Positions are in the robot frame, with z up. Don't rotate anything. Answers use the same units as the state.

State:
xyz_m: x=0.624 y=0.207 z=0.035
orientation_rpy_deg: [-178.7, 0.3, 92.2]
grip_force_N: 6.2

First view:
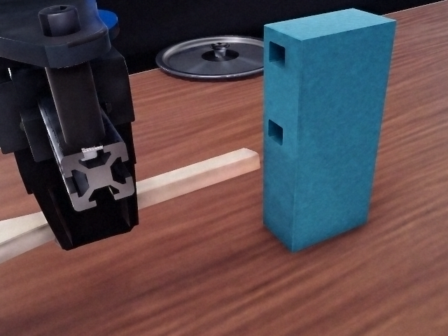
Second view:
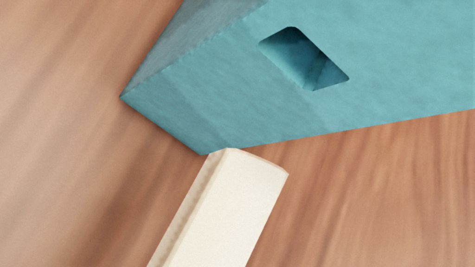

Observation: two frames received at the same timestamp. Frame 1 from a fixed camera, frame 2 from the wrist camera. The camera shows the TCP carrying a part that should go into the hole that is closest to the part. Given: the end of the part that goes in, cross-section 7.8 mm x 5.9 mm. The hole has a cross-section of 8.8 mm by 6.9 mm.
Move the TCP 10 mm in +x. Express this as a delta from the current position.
x=0.010 y=0.000 z=0.000
